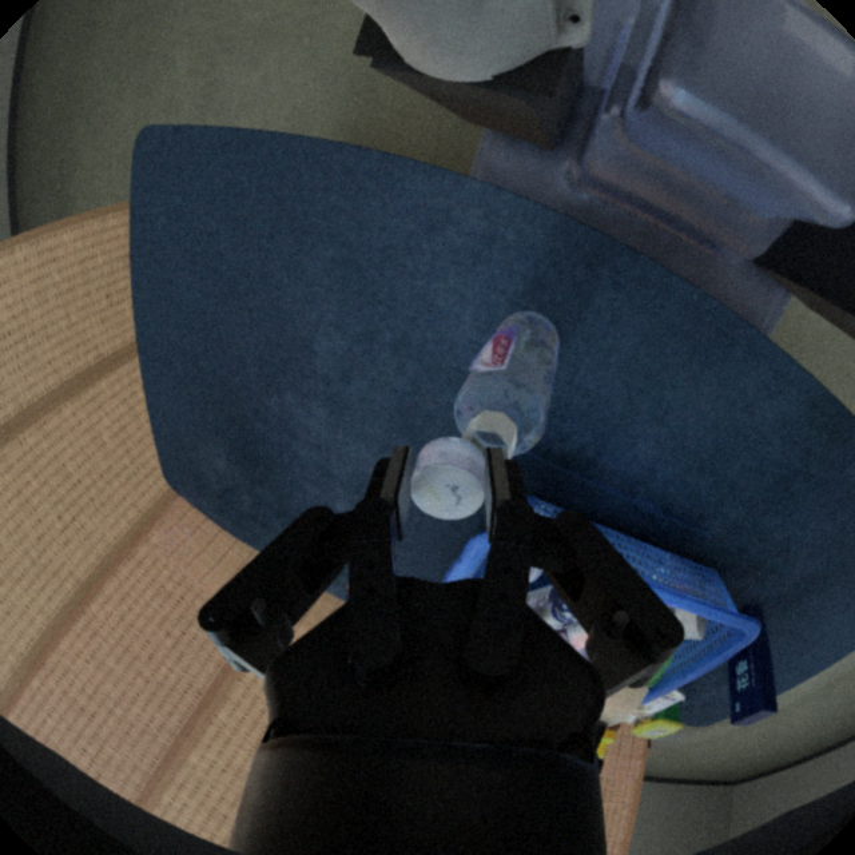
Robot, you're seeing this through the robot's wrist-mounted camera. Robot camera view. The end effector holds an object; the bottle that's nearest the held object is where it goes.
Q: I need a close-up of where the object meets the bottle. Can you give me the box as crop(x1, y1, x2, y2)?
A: crop(370, 360, 530, 520)
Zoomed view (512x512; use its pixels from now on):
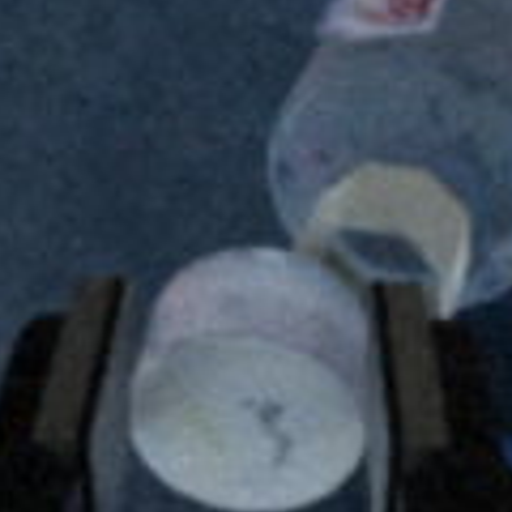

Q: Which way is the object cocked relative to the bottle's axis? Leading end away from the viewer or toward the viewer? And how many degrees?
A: 5° away

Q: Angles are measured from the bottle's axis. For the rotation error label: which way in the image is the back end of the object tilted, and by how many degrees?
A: Right, 10°

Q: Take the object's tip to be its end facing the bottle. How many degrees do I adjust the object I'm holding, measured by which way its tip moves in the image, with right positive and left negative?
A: 10°

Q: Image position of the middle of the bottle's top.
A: (368, 291)

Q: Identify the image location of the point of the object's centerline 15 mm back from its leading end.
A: (250, 401)

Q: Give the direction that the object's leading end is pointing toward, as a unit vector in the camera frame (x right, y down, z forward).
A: [0.15, -0.52, 0.84]

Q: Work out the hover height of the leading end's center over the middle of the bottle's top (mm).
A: 17.4

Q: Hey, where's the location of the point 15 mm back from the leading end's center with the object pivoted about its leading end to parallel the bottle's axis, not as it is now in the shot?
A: (229, 400)

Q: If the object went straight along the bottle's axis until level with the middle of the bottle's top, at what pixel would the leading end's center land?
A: (293, 271)
